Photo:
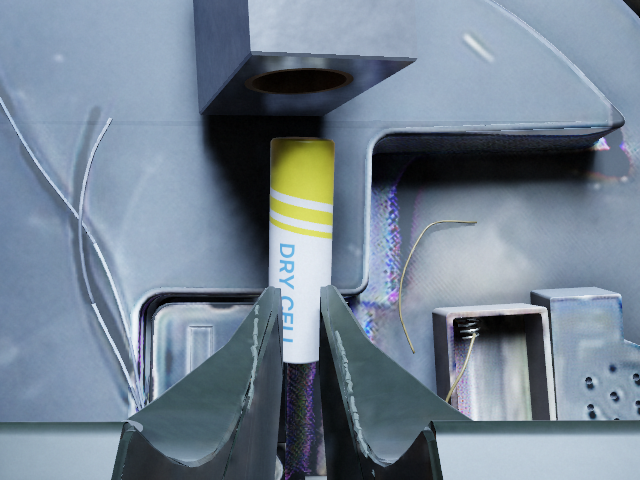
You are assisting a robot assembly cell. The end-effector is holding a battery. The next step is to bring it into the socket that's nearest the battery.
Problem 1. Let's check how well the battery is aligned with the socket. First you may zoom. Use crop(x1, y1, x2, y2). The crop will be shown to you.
crop(70, 0, 430, 360)
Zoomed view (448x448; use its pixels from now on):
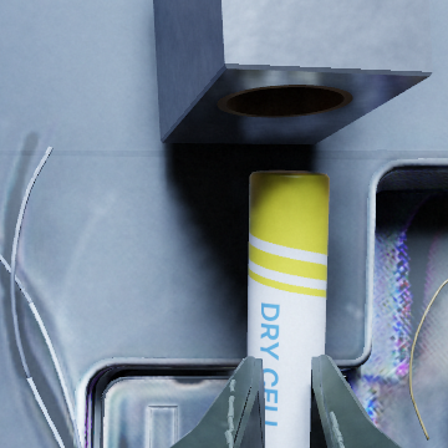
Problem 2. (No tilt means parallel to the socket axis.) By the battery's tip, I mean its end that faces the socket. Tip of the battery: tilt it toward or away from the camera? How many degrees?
Away, 11°
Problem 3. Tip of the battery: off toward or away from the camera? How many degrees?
Toward, 11°
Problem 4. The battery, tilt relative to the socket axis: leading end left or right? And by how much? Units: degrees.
Right, 4°
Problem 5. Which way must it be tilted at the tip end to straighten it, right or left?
left
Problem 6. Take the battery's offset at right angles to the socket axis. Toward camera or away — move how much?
8.3 mm toward the camera.
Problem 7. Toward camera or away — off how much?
8.3 mm away from the camera.
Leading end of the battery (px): (289, 171)
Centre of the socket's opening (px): (285, 102)
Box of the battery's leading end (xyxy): [249, 169, 329, 172]
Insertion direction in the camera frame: [-0.05, -1.00, 0.02]
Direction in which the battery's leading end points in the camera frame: [0.03, -0.99, -0.17]
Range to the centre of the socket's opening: 15.3 cm
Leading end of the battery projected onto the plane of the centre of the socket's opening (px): (286, 113)
